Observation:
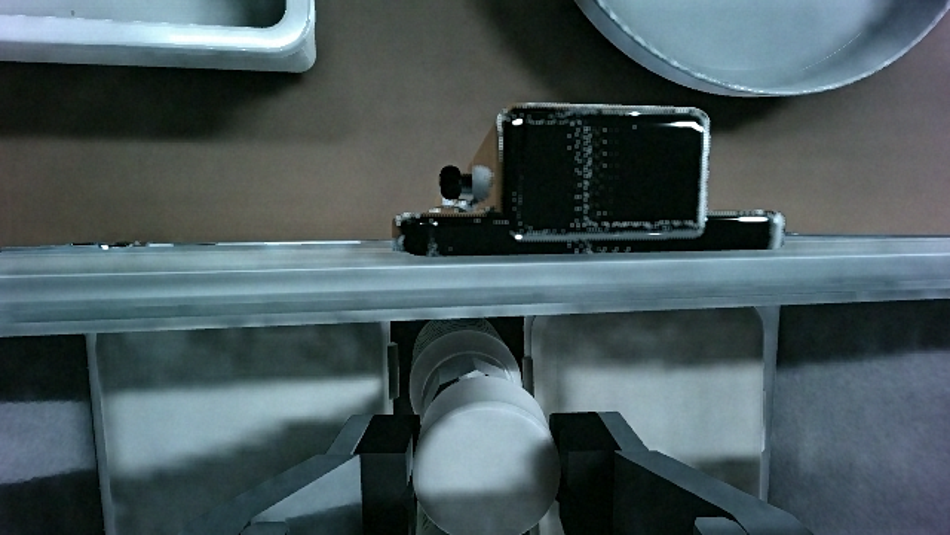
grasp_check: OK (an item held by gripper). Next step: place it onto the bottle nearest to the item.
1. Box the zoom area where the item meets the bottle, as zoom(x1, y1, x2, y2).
zoom(360, 320, 570, 530)
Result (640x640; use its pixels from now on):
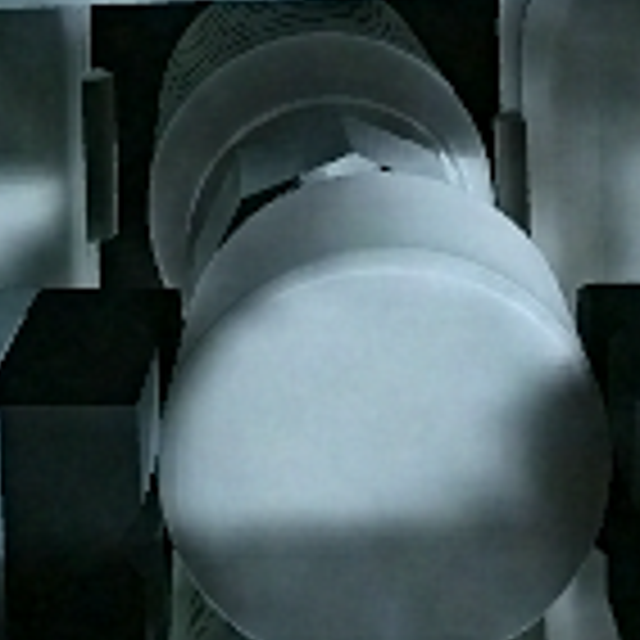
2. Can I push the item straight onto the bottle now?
Not yet. Tilt the item's tail end 6 degrees right, pivoting on its leading end. Shift the item 1.2 mm left and 2.3 mm closer to the camera. Then slide it straight on.
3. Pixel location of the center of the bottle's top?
x=347, y=302
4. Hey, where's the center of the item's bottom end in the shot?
x=377, y=355
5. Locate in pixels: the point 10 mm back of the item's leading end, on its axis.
x=382, y=436
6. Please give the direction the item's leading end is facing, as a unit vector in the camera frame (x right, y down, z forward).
[-0.01, -0.11, 0.99]
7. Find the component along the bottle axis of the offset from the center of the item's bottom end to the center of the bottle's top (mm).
4.7 mm
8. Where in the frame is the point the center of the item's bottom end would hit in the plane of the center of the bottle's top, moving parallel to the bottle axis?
x=368, y=325
